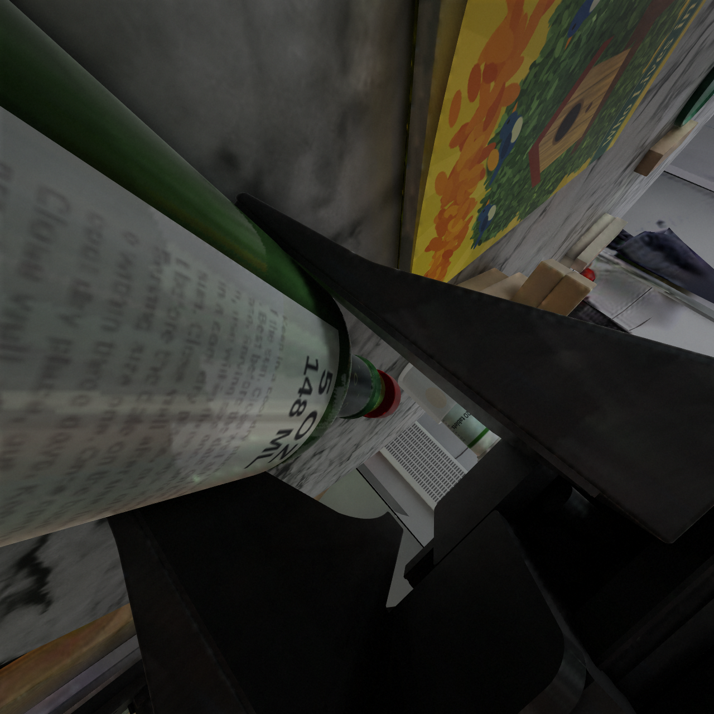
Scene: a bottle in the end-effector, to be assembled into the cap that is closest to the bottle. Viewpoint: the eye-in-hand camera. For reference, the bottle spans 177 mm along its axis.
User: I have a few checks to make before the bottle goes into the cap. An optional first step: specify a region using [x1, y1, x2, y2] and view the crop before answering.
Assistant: [250, 310, 450, 510]
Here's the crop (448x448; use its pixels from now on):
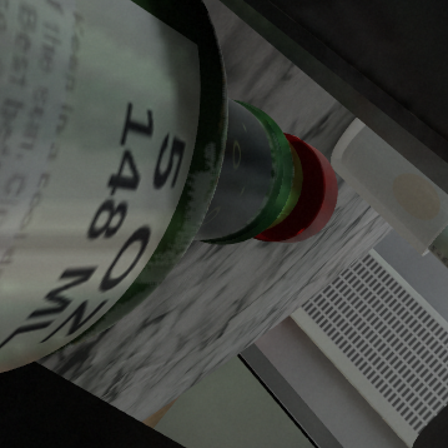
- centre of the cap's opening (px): x=271, y=185
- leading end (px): x=251, y=178
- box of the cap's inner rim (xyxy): [222, 133, 323, 239]
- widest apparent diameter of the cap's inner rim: 107 px
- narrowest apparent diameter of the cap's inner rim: 101 px
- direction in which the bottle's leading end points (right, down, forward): [0.32, 0.17, 0.93]
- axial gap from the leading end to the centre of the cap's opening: 3 mm
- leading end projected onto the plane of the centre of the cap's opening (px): x=255, y=179
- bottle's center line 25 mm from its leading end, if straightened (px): x=207, y=163

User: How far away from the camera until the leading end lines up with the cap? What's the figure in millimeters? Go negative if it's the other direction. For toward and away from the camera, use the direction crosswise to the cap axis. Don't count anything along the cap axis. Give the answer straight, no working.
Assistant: -4

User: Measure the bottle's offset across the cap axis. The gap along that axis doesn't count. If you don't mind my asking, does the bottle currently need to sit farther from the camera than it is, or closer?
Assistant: closer

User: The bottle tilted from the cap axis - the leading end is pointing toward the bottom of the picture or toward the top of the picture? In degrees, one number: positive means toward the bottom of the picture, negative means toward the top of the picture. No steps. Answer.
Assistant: -1.3

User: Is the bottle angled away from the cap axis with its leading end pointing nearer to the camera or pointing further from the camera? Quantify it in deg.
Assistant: further, 0.8 degrees

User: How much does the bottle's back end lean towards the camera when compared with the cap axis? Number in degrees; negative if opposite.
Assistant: 0.8
